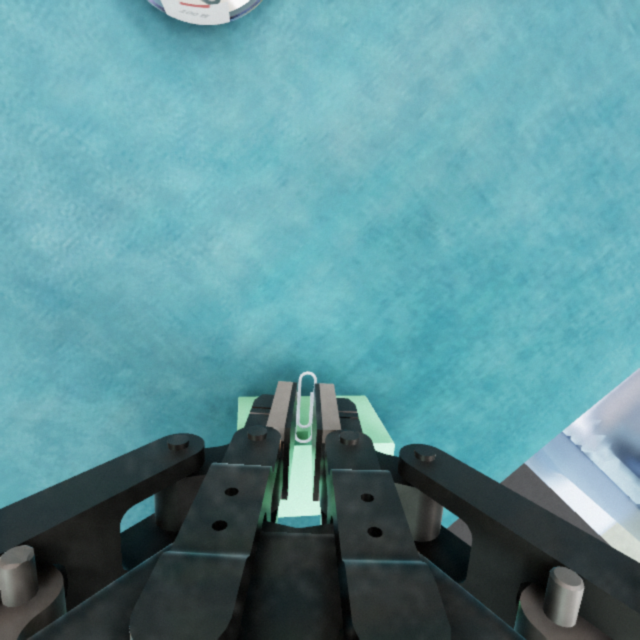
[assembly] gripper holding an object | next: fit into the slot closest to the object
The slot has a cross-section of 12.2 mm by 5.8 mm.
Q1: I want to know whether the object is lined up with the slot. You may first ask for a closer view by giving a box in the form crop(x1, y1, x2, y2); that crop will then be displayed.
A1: crop(250, 360, 360, 470)
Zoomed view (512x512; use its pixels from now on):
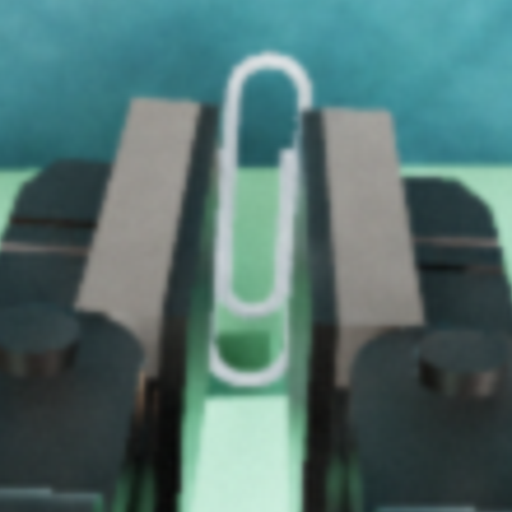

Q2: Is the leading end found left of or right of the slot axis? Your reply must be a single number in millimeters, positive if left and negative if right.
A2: -3.0

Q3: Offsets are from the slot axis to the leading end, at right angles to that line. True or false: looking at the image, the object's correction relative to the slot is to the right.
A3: False

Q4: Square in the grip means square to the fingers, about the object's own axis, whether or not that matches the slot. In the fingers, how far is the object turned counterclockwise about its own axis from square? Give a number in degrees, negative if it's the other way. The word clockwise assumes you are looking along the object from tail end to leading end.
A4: 1.1

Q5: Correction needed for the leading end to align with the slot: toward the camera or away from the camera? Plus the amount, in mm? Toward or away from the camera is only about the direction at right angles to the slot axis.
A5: away, 5.9 mm

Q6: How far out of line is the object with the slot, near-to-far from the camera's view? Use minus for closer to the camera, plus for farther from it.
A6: -5.9 mm

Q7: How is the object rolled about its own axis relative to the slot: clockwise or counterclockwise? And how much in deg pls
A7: clockwise, 7.9°

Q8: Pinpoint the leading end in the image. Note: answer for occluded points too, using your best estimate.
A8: (247, 385)

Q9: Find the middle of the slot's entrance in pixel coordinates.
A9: (211, 351)

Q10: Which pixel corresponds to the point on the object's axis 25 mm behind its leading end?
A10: (262, 90)

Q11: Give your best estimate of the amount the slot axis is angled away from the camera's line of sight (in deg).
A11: 59.9°

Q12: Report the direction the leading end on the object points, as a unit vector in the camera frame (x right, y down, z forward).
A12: [-0.06, 0.96, 0.27]

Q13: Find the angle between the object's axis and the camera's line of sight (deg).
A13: 58.5°

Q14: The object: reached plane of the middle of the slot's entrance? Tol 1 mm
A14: yes

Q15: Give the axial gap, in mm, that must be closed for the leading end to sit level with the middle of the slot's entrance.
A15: 0.6 mm

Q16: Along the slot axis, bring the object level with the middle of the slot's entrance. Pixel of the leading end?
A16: (246, 392)

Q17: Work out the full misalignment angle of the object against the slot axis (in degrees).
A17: 0.8°
